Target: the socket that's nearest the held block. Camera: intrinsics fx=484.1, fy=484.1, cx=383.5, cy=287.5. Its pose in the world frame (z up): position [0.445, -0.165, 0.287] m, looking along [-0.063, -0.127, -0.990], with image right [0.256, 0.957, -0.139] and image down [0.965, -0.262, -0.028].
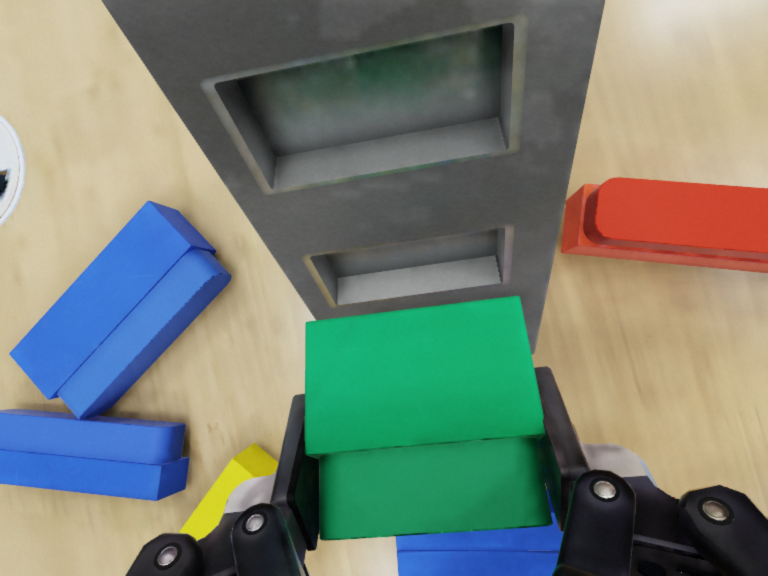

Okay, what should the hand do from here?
Swing the held block's tail end 6.4 degrees closer to the camera, pivoting on its leading end. Move the held block 12.3 mm farther from the camera. Then guide it straight in.
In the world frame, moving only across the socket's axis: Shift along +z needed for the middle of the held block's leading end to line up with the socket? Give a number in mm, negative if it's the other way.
-10.8
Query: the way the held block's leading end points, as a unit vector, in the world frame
[-0.91, 0.12, -0.39]
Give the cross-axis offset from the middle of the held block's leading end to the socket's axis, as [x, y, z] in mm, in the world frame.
[5.9, -1.2, -10.8]
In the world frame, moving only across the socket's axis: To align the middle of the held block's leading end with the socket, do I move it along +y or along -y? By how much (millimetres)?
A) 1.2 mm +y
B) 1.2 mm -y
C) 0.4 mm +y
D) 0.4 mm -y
B
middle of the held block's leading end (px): (415, 326)
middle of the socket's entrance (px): (411, 270)
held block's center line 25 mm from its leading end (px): (422, 406)
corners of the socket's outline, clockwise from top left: (309, 256), (505, 226), (502, 282), (336, 305)
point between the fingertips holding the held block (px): (423, 395)
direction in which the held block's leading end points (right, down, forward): [-0.06, -0.90, 0.42]
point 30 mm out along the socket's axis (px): (418, 344)
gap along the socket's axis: 29.5 mm
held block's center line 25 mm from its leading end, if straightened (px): (422, 403)
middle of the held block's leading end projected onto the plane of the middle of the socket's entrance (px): (408, 251)
